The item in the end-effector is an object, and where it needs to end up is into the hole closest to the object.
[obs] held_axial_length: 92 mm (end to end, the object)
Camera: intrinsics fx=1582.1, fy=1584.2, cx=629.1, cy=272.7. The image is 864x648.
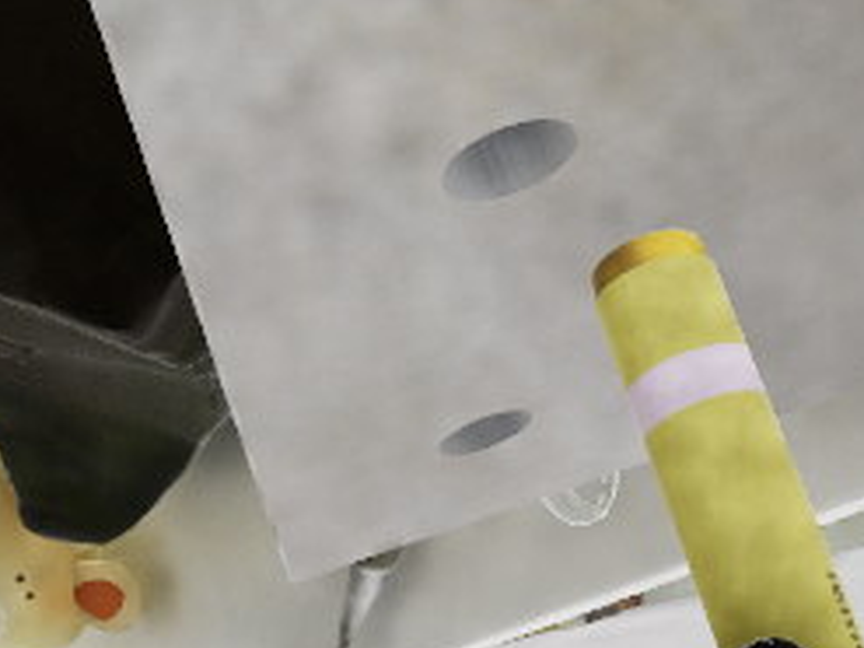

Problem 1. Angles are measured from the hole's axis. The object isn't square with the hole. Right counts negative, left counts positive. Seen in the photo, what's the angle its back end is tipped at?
2°

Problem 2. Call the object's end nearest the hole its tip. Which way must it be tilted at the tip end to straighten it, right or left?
left

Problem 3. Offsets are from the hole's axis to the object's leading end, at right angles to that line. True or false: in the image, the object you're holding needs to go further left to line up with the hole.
True

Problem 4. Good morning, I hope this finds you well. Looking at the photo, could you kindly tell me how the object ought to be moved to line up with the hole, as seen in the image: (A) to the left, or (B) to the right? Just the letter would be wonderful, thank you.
A

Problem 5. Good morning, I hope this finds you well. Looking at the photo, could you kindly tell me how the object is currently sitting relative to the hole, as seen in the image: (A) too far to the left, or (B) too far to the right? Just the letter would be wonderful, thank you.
B

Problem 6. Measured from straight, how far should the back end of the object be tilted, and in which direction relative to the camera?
2°, away from the camera

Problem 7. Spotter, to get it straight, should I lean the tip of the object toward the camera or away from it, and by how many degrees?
Toward the camera, 2°
